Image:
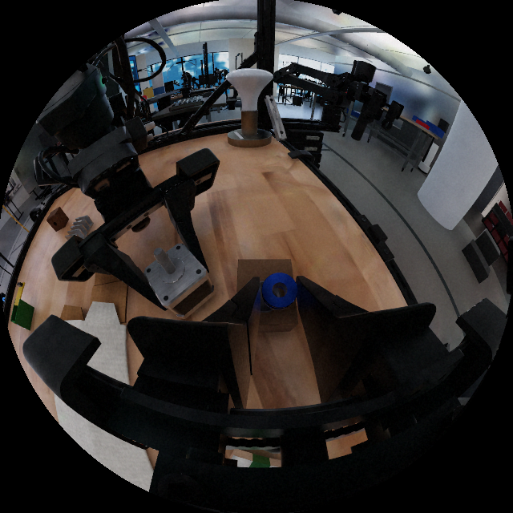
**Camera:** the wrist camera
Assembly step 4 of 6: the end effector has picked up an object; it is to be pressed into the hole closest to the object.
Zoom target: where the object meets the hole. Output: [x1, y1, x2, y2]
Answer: [210, 250, 310, 350]
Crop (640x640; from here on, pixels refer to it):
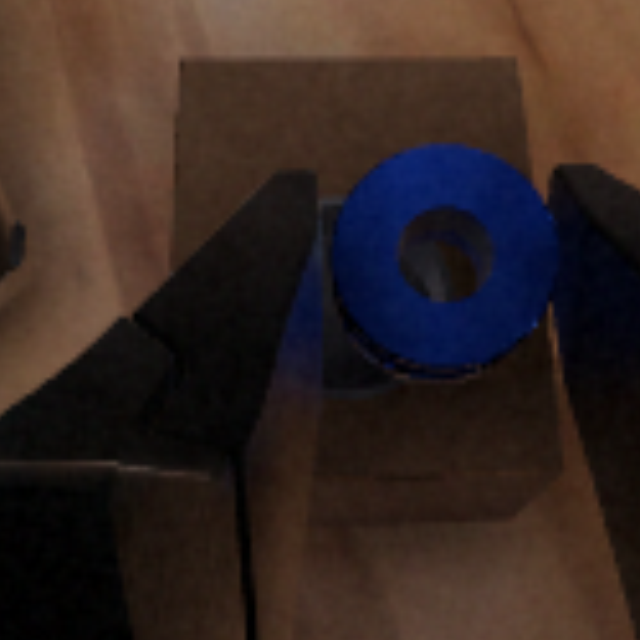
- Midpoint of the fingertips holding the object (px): (432, 213)
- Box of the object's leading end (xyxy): [333, 185, 536, 384]

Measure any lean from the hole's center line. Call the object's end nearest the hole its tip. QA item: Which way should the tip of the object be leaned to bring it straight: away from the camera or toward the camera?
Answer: The tip should be leaned 11.2° toward the camera.

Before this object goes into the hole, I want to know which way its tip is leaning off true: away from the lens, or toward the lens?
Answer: Away from the lens
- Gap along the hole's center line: 16 mm

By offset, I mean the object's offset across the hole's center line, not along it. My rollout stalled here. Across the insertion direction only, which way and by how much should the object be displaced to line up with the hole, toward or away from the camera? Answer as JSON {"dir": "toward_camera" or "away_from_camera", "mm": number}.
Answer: {"dir": "away_from_camera", "mm": 3}

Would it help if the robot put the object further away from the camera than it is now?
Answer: Yes

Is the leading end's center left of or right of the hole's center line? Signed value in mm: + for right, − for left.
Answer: 9

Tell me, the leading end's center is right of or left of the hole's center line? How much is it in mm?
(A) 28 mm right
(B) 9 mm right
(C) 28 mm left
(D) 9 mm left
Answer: B
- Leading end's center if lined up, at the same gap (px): (353, 237)
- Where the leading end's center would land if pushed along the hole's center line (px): (416, 336)
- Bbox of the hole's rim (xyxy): [244, 205, 443, 389]
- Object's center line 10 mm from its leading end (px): (442, 263)
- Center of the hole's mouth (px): (344, 294)
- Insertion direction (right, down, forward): [-0.02, 0.55, 0.83]
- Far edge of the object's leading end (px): (456, 188)
